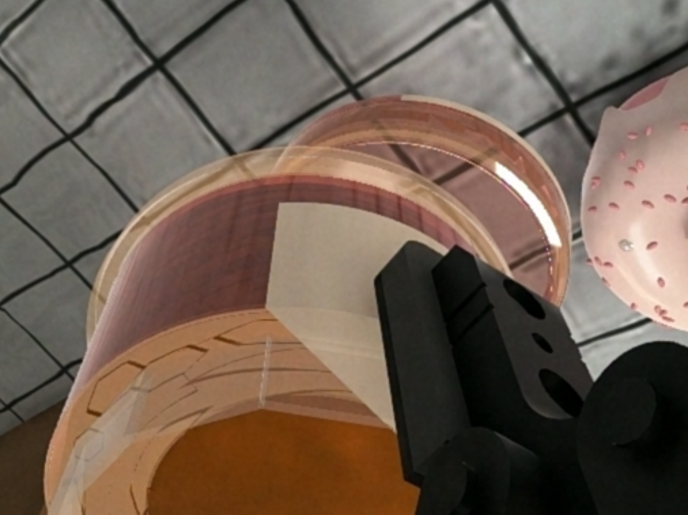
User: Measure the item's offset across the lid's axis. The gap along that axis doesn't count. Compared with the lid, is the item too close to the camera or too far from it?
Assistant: Too close
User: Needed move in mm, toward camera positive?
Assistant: -5 mm
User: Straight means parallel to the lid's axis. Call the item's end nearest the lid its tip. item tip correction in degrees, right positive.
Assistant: 11
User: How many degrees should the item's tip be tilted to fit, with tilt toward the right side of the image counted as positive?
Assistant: 11°
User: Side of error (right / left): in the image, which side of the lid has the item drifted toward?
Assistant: Left
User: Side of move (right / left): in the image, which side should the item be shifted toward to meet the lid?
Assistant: Right
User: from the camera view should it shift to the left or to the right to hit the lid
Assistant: to the right
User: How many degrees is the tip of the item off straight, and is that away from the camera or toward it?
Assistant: 9°, away from the camera
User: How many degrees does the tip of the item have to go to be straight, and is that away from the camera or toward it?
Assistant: 9°, toward the camera
